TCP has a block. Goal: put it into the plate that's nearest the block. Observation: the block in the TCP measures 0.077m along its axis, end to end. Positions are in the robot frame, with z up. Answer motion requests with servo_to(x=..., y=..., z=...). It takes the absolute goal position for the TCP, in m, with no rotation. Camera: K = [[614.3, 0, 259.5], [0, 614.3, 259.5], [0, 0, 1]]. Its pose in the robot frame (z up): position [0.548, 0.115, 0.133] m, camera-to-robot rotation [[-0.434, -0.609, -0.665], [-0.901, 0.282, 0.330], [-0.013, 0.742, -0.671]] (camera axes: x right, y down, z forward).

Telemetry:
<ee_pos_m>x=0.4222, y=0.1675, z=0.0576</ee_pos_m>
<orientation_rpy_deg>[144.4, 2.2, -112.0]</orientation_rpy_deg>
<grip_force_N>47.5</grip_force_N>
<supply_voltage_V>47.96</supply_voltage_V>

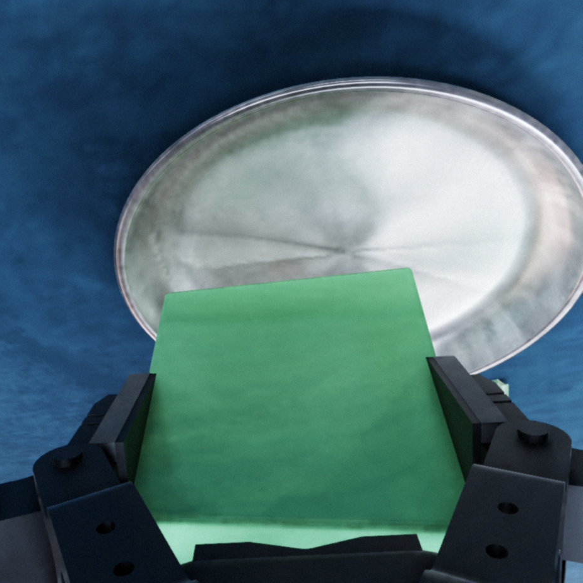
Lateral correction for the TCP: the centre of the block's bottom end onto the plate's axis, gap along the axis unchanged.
servo_to(x=0.4335, y=0.1444, z=0.0576)
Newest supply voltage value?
47.96 V
